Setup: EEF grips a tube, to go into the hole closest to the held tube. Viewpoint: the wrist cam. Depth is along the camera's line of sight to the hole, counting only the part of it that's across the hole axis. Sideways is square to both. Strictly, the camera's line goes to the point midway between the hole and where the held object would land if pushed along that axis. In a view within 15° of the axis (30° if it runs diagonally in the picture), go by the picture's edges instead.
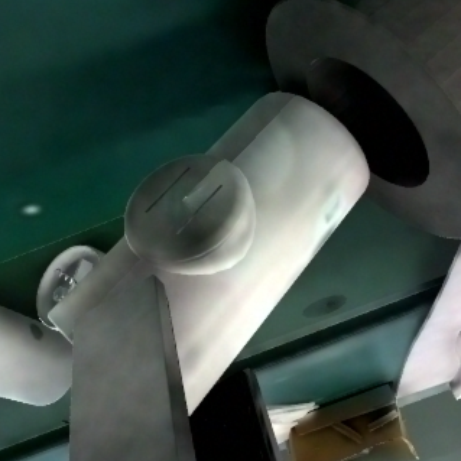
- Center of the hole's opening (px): [363, 124]
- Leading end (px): [314, 140]
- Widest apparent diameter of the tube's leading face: 134 px
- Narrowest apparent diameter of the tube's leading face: 61 px
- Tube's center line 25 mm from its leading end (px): [267, 194]
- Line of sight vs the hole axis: 65°
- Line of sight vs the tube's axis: 63°
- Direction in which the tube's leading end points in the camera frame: [0.64, -0.65, 0.42]
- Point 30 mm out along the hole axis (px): [286, 190]
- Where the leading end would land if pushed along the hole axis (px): [323, 132]
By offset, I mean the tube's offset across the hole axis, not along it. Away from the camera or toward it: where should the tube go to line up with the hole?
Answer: Toward it
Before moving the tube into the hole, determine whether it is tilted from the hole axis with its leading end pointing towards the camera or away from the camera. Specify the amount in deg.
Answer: 7° away
